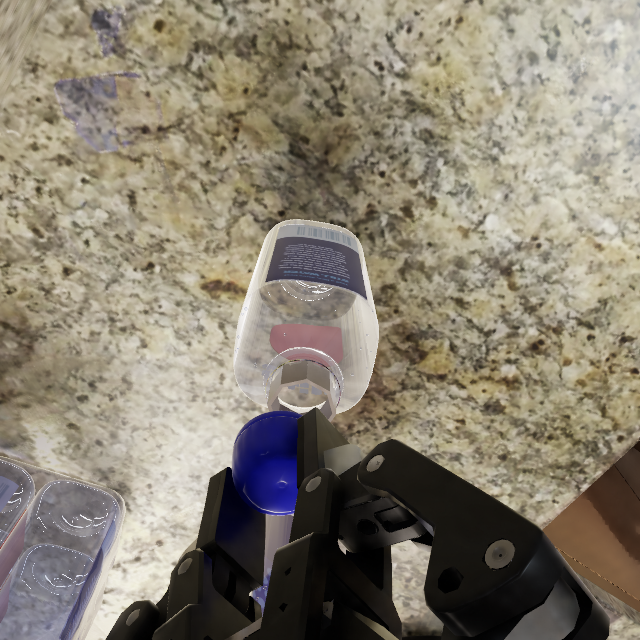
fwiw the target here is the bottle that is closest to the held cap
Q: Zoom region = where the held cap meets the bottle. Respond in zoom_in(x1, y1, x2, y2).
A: zoom_in(180, 320, 380, 520)
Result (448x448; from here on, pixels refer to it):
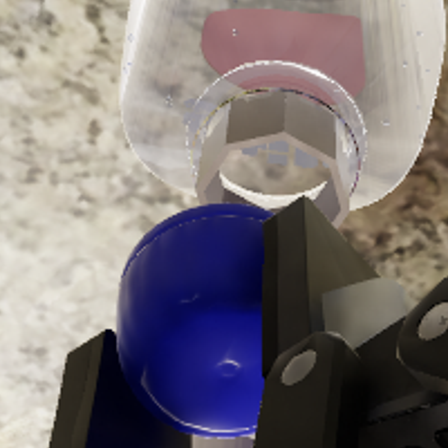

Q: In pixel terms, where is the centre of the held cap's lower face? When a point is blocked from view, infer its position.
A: (222, 281)

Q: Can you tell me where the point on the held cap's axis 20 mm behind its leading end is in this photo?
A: (227, 370)

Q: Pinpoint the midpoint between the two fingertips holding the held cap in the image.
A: (227, 312)

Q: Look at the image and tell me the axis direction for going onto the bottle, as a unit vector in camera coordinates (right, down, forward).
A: [0.00, -0.38, 0.92]

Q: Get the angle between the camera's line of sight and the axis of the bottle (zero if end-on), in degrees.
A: 31 degrees

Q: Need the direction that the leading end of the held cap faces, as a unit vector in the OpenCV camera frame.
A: [-0.10, -0.45, 0.89]

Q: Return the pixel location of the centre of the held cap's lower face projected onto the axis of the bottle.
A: (267, 284)

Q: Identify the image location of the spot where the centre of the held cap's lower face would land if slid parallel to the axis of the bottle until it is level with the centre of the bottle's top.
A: (231, 197)

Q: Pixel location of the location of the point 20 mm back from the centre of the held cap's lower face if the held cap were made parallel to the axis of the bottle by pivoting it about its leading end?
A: (213, 362)

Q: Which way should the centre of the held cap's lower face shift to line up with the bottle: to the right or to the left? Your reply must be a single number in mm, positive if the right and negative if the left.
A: 7.1

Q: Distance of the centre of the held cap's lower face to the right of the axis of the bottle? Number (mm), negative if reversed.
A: -7.1

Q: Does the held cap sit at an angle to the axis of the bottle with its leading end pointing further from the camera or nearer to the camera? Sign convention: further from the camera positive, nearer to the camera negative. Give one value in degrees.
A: -4

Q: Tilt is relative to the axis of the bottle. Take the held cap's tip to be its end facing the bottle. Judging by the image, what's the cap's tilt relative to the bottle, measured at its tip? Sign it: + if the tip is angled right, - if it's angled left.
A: -6°
